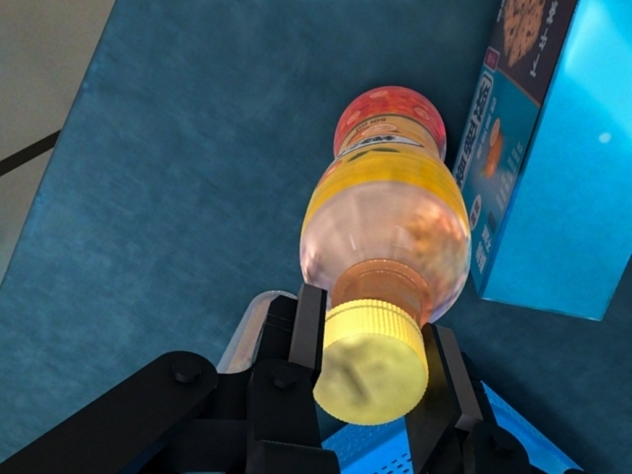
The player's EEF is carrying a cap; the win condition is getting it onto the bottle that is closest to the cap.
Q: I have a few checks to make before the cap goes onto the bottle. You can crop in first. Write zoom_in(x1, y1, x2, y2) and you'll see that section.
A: zoom_in(270, 240, 450, 420)
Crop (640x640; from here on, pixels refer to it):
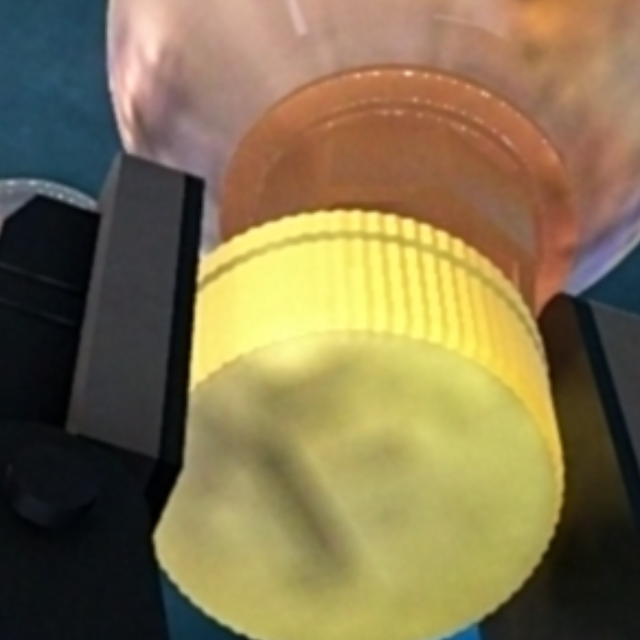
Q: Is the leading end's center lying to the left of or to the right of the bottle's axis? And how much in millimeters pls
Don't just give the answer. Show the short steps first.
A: Leading end at (341, 382), bottle at (392, 307)
Gap along the axis ≈ 15.1 mm
Pushed straight on, it lands at (348, 269)
Its miss has a component of 46.1 px to the left
Scale that way ≈ 12.15 px/mm
Offset = 46.1 / 12.15 = 3.8 mm
Answer: 3.8 mm left
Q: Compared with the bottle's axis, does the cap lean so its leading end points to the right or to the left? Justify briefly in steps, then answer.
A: Leading end at (341, 382)
10 mm back along its center line: (348, 467)
If it were straight, that would be at (336, 469)
The difference has a component of 12.1 px to the right
At about 14.22 px/mm, that's 12.1 / 14.22 = 0.9 mm
Its tail end leans asin(0.9 / 10) = 5° that way, so its leading end points to the left
Answer: Left
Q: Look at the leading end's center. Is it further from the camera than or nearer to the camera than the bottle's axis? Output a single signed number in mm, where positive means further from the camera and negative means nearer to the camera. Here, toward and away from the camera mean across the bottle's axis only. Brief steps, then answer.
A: Leading end at (341, 382), bottle at (392, 307)
Gap along the axis ≈ 15.1 mm
Pushed straight on, it lands at (348, 269)
Its miss has a component of 36.2 px nearer to the camera
Scale that way ≈ 10.05 px/mm
Offset = 36.2 / 10.05 = 3.6 mm
Answer: -3.6
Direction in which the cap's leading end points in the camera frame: [0.03, -0.41, 0.91]
